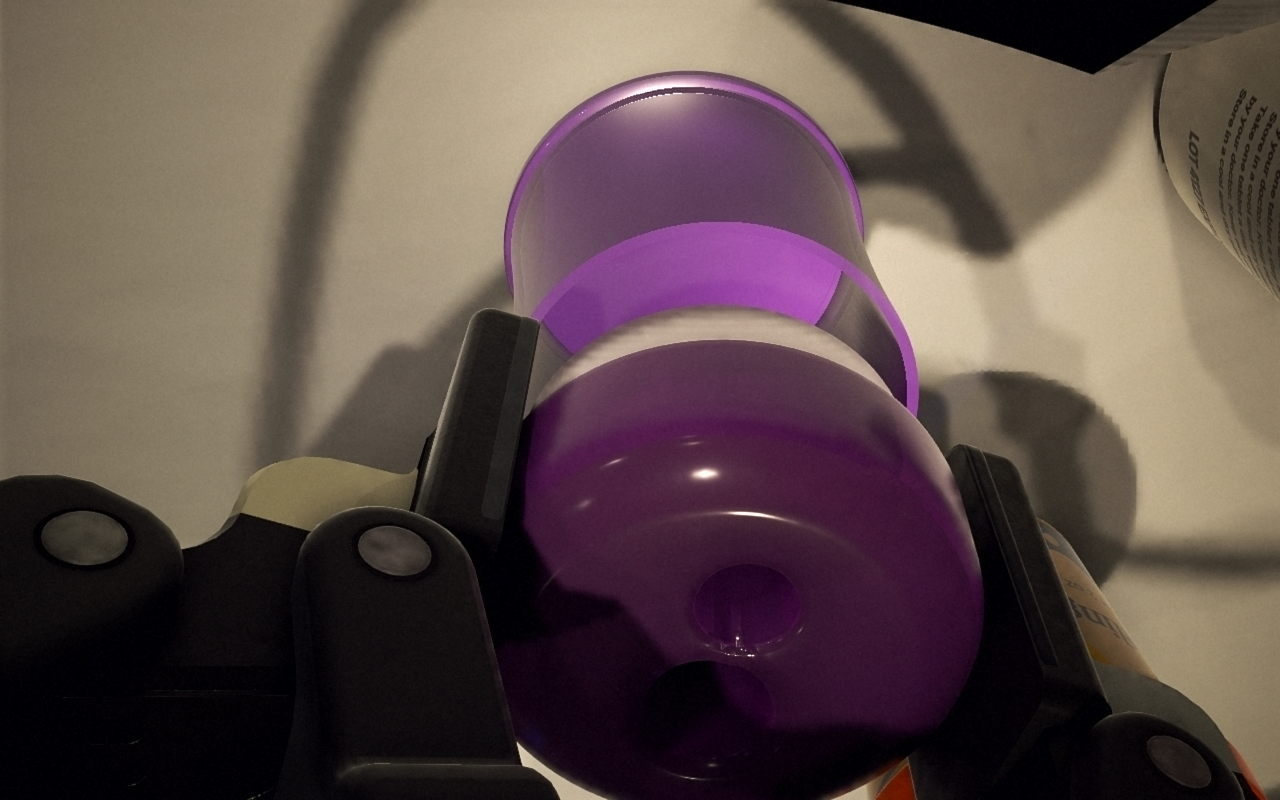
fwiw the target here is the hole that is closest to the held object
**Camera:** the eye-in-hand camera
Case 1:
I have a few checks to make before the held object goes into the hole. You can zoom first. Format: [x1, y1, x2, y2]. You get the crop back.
[210, 0, 950, 740]
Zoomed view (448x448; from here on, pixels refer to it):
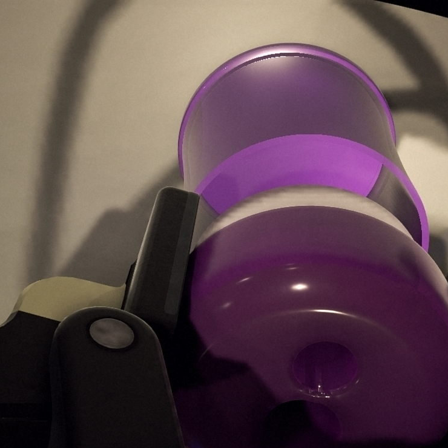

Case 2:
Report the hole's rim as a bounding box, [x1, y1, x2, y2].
[183, 141, 422, 345]

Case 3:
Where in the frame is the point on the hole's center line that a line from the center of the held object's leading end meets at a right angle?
(305, 271)

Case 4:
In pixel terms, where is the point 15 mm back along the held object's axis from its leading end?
(307, 346)

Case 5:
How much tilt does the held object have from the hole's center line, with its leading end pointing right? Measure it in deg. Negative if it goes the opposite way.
3

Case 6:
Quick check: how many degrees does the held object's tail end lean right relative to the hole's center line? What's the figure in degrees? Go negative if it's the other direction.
-3

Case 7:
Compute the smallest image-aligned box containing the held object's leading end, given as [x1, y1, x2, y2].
[186, 184, 424, 380]

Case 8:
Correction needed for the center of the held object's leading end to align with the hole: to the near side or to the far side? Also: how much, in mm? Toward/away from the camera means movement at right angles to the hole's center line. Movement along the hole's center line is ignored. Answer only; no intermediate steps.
Near side, 3.6 mm

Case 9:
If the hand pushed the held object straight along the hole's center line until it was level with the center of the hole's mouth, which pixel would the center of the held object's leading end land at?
(301, 269)

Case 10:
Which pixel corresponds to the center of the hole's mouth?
(302, 250)

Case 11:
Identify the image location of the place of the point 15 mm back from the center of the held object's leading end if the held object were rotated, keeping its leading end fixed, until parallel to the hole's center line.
(313, 345)

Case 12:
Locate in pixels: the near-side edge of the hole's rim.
(286, 142)

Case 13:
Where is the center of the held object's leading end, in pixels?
(304, 289)

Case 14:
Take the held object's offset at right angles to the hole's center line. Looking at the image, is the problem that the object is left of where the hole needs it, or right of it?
It's left of it.

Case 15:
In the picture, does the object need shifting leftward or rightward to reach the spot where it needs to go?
It needs shifting rightward.

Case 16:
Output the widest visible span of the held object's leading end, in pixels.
239 px

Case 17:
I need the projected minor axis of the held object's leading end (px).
195 px

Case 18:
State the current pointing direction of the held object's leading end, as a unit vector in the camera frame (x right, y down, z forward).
[0.02, -0.52, 0.85]
